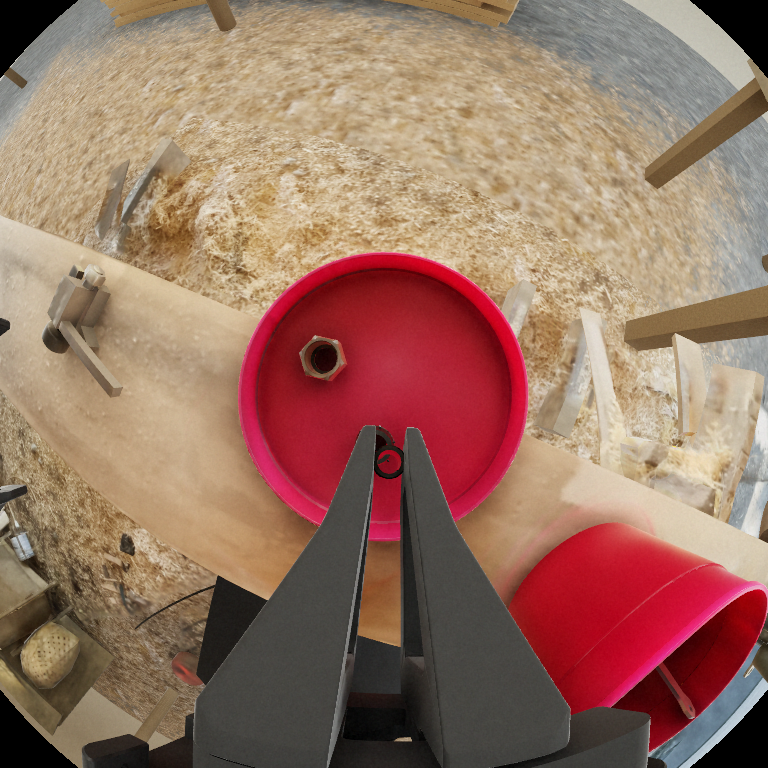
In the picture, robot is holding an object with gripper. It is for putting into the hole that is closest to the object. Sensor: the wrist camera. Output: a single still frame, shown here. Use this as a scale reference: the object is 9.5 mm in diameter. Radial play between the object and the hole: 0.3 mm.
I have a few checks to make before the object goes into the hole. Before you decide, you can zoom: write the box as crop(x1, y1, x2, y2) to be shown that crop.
crop(350, 410, 450, 510)
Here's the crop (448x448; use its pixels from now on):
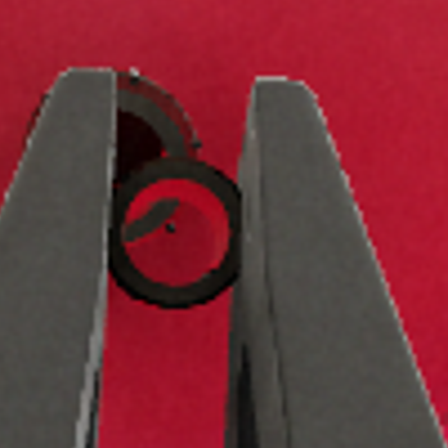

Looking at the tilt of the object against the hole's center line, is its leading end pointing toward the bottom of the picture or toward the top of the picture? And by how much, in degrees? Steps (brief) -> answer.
Leading end at (169, 243)
10 mm back along its center line: (173, 236)
If it were straight, that would be at (170, 280)
The difference has a component of 42.3 px toward the top of the picture
At about 14.8 px/mm, that's 42.3 / 14.8 = 2.9 mm
Its back end leans asin(2.9 / 10) = 17° that way, so its leading end points toward the bottom of the picture
So: down, 17°

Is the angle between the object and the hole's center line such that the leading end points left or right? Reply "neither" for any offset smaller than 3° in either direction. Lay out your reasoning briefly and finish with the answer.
Leading end at (169, 243)
10 mm back along its center line: (173, 236)
If it were straight, that would be at (170, 280)
The difference has a component of 3.5 px right
At about 15.44 px/mm, that's 3.5 / 15.44 = 0.2 mm
Its back end leans asin(0.2 / 10) = 1° that way, so its leading end points left
So: neither

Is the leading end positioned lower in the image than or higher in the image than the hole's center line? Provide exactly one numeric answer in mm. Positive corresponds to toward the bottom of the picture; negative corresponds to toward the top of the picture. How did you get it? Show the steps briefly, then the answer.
Leading end at (169, 243), hole at (108, 167)
Gap along the axis ≈ 20.9 mm
Pushed straight in, it lands at (168, 184)
Its miss has a component of 16.9 px toward the bottom of the picture
Scale that way ≈ 11.5 px/mm
Offset = 16.9 / 11.5 = 1.5 mm
So: +1.5

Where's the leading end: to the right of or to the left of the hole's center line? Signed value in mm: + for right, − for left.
+5.1

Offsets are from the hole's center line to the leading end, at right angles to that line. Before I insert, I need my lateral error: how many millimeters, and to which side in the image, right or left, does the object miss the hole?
5.1 mm, right

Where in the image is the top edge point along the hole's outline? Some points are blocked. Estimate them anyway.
(108, 107)

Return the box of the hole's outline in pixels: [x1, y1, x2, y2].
[48, 108, 168, 225]

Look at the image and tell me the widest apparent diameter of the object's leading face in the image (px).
135 px

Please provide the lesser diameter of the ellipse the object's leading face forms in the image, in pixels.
132 px

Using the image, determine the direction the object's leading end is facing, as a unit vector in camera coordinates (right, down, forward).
[-0.02, 0.28, 0.96]

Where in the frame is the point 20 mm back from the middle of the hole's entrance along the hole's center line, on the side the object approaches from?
(98, 220)
